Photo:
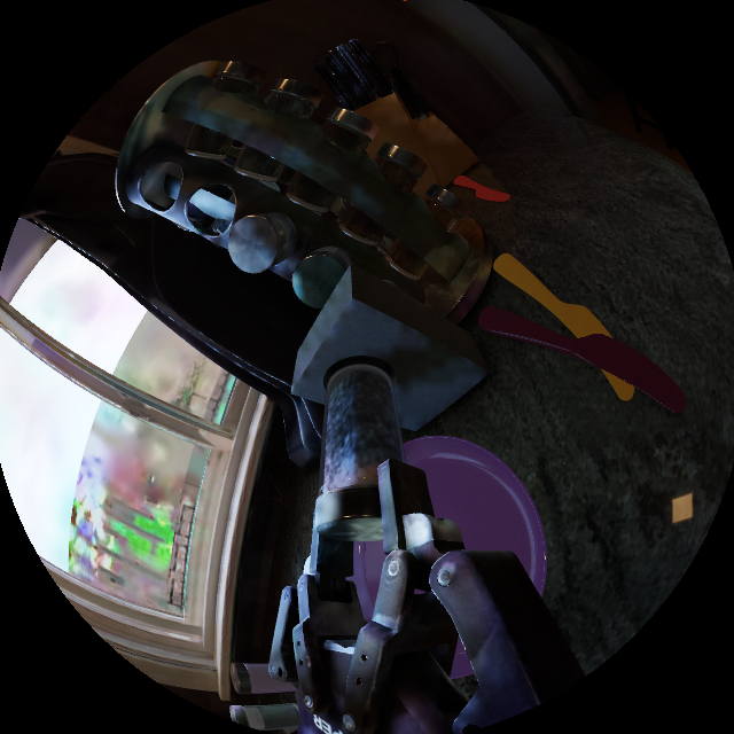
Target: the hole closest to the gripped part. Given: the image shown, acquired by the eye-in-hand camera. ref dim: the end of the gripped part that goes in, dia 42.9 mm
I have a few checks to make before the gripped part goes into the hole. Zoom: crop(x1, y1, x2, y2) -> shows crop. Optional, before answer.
crop(230, 310, 490, 570)
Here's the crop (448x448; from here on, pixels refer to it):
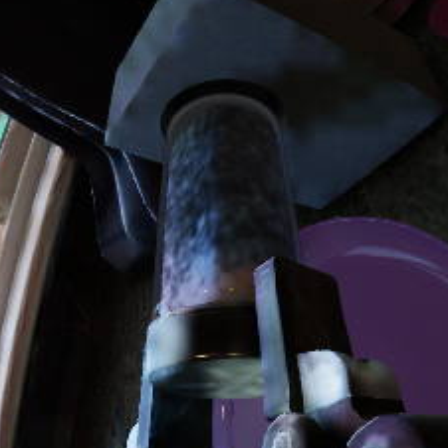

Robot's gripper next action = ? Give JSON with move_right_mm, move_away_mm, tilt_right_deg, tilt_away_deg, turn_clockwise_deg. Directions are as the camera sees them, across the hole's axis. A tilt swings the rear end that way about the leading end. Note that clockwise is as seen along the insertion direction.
{"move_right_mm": 0.3, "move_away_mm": 0.1, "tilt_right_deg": 1, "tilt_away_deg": 6, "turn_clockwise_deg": 0}
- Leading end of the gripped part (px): x=223, y=133
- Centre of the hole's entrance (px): x=224, y=125
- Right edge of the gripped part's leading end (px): x=279, y=130
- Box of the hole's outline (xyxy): [160, 79, 287, 163]
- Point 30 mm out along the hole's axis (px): x=228, y=191
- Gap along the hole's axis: 4.3 mm
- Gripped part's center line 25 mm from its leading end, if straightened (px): x=227, y=189
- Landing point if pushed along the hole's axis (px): x=223, y=125
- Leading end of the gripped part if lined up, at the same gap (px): x=224, y=134
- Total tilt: 6°
